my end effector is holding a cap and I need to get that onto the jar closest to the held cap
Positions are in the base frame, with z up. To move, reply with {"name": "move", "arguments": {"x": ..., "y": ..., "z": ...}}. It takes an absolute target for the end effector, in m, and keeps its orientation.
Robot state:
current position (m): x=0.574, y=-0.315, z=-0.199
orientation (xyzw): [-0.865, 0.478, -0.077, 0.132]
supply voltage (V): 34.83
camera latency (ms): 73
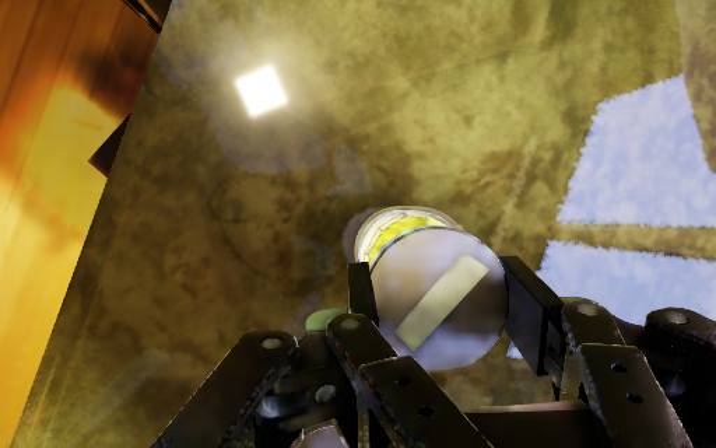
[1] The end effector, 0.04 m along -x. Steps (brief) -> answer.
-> Now at x=0.574, y=-0.315, z=-0.199
Move by x=-0.040, y=0.000, z=0.000
x: 0.574 - 0.040 = 0.534
y: -0.315 + 0.000 = -0.315
z: -0.199 + 0.000 = -0.199
Answer: {"name": "move", "arguments": {"x": 0.534, "y": -0.315, "z": -0.199}}
